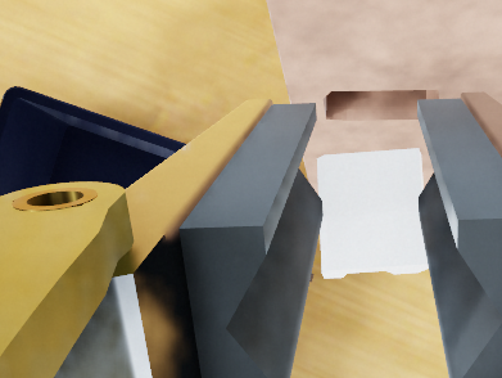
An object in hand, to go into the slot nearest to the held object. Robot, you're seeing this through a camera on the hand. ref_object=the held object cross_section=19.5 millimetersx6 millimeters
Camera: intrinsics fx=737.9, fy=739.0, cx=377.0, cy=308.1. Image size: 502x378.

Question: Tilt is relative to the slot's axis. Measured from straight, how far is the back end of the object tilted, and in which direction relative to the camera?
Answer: 7°, away from the camera

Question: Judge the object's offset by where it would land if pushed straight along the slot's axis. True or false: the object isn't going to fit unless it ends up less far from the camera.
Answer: False

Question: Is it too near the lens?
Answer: Yes

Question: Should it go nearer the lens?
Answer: No

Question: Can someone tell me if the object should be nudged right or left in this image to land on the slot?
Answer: It should be nudged right.

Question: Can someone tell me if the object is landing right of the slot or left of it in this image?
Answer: It's landing left of it.

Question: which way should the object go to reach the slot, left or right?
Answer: right

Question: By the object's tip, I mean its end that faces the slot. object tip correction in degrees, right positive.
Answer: 3
